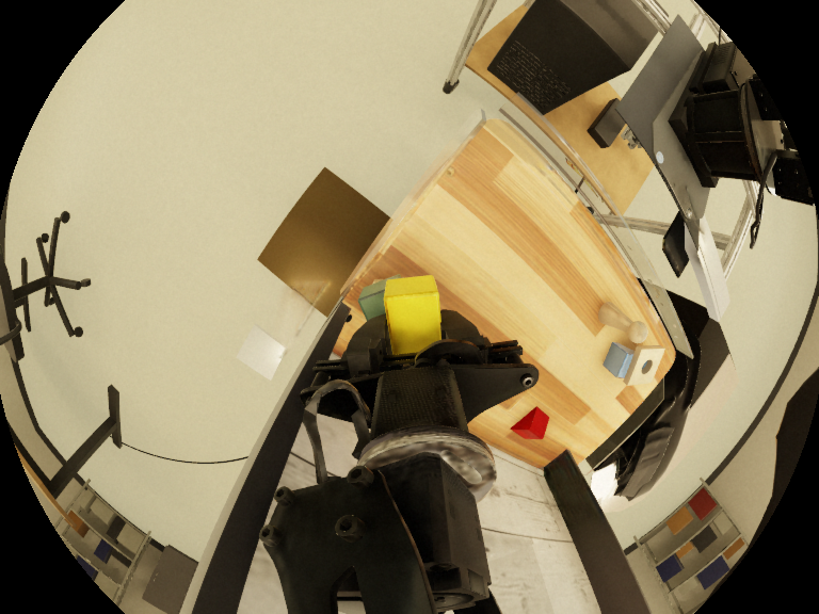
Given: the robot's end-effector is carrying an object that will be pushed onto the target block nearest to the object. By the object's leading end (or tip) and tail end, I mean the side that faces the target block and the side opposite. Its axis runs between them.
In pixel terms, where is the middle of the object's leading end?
(415, 322)
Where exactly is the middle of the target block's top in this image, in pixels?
(386, 313)
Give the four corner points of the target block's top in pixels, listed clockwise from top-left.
(356, 299), (400, 283), (416, 326), (374, 340)
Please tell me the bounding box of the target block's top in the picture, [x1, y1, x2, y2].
[356, 283, 416, 340]
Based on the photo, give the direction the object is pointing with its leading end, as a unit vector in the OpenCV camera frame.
[-0.01, -0.40, 0.92]
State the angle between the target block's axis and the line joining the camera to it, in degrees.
20.6°
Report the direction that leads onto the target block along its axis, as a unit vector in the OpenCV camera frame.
[-0.03, -0.33, 0.94]
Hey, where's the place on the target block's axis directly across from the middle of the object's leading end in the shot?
(386, 314)
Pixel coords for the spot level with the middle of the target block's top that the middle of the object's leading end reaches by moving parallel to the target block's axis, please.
(415, 320)
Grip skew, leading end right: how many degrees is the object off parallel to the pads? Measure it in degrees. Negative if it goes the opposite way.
0.0
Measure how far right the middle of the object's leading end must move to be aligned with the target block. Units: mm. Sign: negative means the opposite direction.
-18
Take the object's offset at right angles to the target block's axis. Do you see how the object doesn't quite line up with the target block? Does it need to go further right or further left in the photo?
It needs to go further left.
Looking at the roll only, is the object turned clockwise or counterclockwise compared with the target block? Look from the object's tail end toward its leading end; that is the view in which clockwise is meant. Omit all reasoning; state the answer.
Clockwise
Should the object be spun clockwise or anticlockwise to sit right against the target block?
anticlockwise
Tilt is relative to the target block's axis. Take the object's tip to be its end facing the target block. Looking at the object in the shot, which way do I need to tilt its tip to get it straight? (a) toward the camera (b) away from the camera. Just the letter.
b
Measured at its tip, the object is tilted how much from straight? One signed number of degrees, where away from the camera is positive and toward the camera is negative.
-4.2°
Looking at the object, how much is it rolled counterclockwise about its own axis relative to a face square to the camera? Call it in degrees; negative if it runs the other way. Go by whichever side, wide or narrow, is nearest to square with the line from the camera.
+2.5
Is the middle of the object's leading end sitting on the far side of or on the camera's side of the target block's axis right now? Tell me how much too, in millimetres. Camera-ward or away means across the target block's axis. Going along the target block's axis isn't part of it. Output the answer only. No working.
Far side, 5 mm
